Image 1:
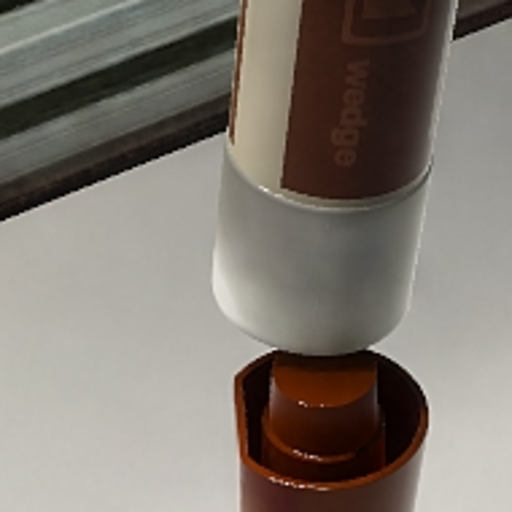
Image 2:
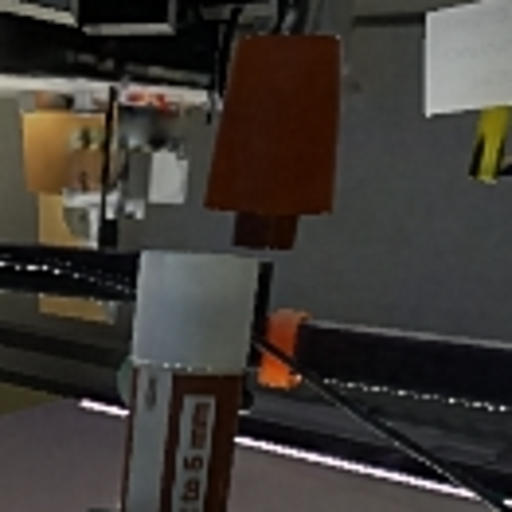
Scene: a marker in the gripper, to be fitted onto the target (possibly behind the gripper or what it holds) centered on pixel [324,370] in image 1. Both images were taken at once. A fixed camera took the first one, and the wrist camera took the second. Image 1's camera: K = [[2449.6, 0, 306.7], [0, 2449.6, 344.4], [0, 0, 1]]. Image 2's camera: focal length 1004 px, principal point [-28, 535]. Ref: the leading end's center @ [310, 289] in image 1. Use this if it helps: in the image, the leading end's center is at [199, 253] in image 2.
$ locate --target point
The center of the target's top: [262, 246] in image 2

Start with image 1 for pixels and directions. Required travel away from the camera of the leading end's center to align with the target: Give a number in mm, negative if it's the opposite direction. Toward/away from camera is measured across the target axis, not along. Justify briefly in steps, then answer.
Image 1: leading end at [310, 289], target at [324, 370]
Image 2: leading end at [199, 253], target at [262, 246]
Let g be the gap along the axis, d the offset away from image 1's camera, and s the offset to the right in image 1
s ≈ -1.3 mm
In image 1 it looks 7.2 mm out along the axis: 0.72 g + 0.69 d = 7.2
In image 2 it looks -9.1 mm across the axis (right is positive): -0.99 d + 0.13 s = -9.1
Solving: g = 1.4 mm, d = 9.0 mm
=> -9.0
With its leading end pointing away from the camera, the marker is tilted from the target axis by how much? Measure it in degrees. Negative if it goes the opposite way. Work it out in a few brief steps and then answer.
Leading end at [310, 289]
20 mm back along its center line: [334, 110]
If it were straight, that would be at [311, 111]
The difference has a component of 1.9 px farther from the camera
At about 7.29 px/mm, that's 1.9 / 7.29 = 0.3 mm
Its rear end leans asin(0.3 / 20) = 1° that way, so its leading end points closer to the camera
=> -1
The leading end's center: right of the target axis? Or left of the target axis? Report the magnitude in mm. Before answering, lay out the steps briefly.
Leading end at [310, 289], target at [324, 370]
Gap along the axis ≈ 1.4 mm
Pushed straight on, it lands at [310, 301]
Its miss has a component of 14.3 px left
Scale that way ≈ 11.31 px/mm
Offset = 14.3 / 11.31 = 1.3 mm
=> left, 1.3 mm
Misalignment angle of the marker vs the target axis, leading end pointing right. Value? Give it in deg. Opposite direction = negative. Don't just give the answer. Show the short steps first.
Leading end at [310, 289]
20 mm back along its center line: [334, 110]
If it were straight, that would be at [311, 111]
The difference has a component of 23.2 px right
At about 11.93 px/mm, that's 23.2 / 11.93 = 1.9 mm
Its rear end leans asin(1.9 / 20) = 5° that way, so its leading end points left
=> -5
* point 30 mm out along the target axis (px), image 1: [326, 94]
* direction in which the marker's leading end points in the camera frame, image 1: [-0.10, 0.74, 0.67]
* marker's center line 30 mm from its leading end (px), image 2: [178, 447]
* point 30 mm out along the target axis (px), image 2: [238, 440]
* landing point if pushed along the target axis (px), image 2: [200, 243]
